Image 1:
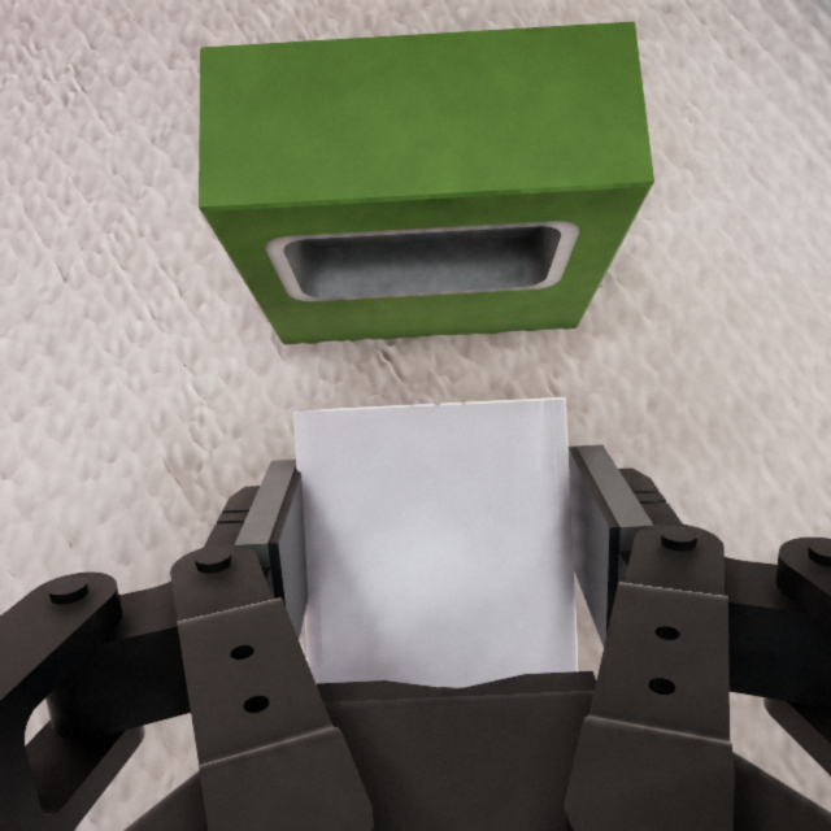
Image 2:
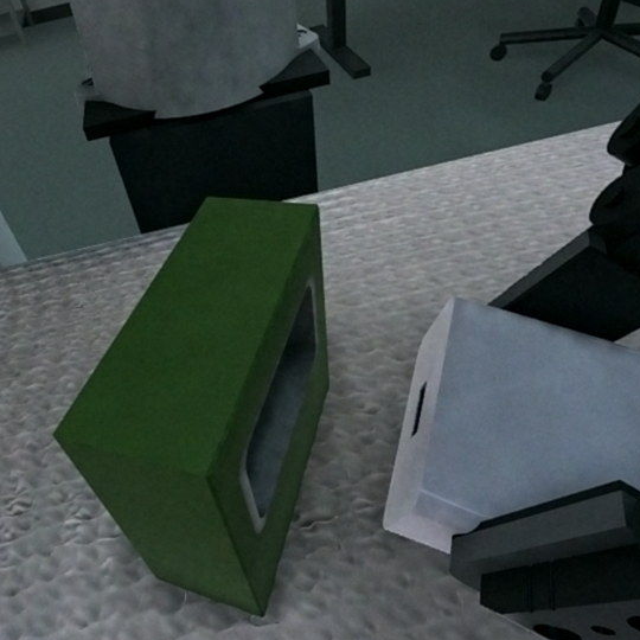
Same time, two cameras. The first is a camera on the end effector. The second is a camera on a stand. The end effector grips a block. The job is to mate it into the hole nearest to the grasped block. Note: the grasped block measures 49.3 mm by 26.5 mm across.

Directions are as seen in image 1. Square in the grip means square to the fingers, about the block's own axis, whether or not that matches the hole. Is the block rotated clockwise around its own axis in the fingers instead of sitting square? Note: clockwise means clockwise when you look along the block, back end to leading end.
No
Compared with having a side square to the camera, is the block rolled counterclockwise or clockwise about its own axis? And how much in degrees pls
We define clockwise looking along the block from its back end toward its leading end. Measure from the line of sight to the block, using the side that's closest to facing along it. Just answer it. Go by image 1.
Counterclockwise, 10°
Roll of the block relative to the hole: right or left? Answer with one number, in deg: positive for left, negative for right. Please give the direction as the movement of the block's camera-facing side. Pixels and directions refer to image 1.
10
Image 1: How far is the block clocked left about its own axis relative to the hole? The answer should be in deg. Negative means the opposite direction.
10
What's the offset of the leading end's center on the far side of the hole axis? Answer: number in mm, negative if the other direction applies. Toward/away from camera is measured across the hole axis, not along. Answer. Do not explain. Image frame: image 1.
-4.1
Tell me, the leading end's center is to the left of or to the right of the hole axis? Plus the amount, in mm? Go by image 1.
Right, 0.6 mm
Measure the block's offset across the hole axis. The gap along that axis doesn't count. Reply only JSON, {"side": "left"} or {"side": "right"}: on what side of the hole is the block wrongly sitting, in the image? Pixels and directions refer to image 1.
{"side": "right"}
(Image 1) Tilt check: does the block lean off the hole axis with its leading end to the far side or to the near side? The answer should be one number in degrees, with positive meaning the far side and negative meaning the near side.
-14
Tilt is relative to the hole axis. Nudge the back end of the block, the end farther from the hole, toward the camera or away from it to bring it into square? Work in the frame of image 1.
Toward the camera
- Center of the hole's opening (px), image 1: (423, 265)
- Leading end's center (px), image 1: (433, 404)
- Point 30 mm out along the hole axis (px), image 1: (430, 409)
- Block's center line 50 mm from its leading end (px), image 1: (447, 665)
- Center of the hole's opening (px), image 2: (287, 395)
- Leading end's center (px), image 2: (418, 409)
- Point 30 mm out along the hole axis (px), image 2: (416, 421)
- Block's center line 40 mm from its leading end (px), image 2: (614, 474)
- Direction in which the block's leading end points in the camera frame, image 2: [-0.94, -0.30, 0.19]
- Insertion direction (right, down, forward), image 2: [-0.92, -0.13, 0.36]
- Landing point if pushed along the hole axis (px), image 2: (286, 383)
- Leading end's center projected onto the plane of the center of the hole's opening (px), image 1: (425, 256)
